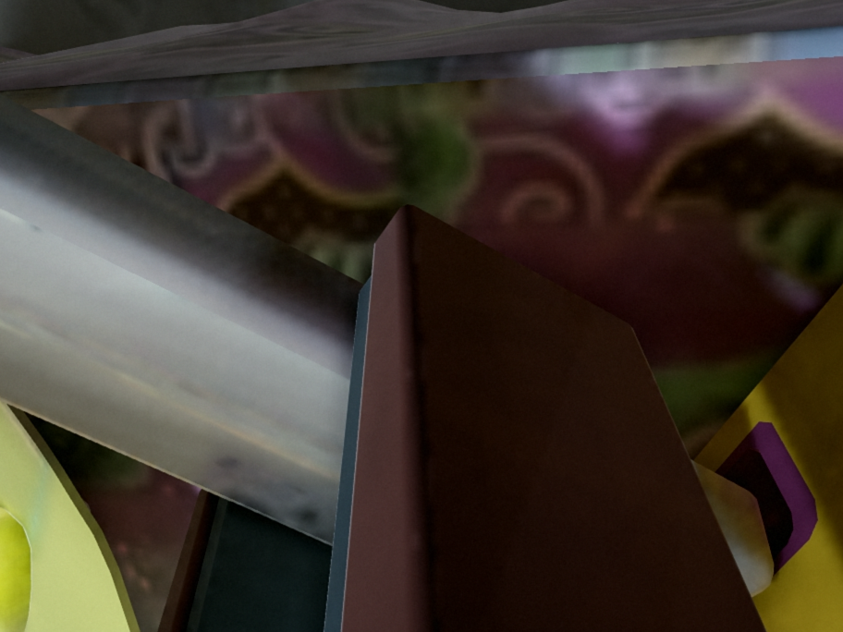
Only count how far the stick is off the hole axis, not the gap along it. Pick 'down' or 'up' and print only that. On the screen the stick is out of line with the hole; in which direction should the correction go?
up
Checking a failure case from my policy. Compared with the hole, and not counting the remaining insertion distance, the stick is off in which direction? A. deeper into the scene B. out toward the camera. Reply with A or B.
B
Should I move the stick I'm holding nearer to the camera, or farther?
I should move it farther.
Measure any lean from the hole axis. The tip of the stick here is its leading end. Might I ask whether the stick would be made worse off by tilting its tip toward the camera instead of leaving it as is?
No
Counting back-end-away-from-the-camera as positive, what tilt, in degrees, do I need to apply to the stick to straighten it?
2 degrees
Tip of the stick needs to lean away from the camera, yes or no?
No
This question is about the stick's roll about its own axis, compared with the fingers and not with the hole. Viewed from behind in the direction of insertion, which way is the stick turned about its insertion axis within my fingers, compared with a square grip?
Clockwise
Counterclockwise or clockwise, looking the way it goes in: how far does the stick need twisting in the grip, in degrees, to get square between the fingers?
counterclockwise, 5 degrees
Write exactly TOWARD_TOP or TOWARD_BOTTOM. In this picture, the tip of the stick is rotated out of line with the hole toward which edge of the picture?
TOWARD_BOTTOM
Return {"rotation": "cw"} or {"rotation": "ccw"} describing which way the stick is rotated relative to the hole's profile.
{"rotation": "cw"}
